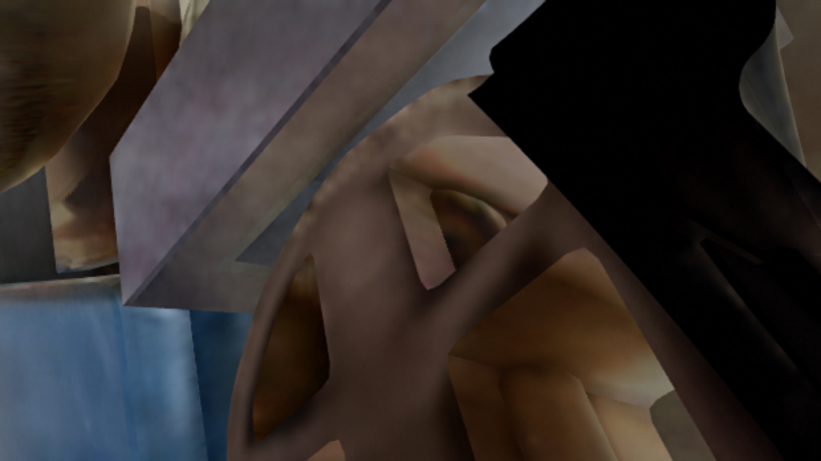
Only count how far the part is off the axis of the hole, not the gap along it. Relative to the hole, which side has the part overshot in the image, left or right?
Left

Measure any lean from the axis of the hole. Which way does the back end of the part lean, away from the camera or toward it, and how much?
Toward the camera, 13 degrees.

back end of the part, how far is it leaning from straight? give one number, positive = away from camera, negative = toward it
-13°

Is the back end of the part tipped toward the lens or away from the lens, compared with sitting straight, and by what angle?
Toward the lens, 13°
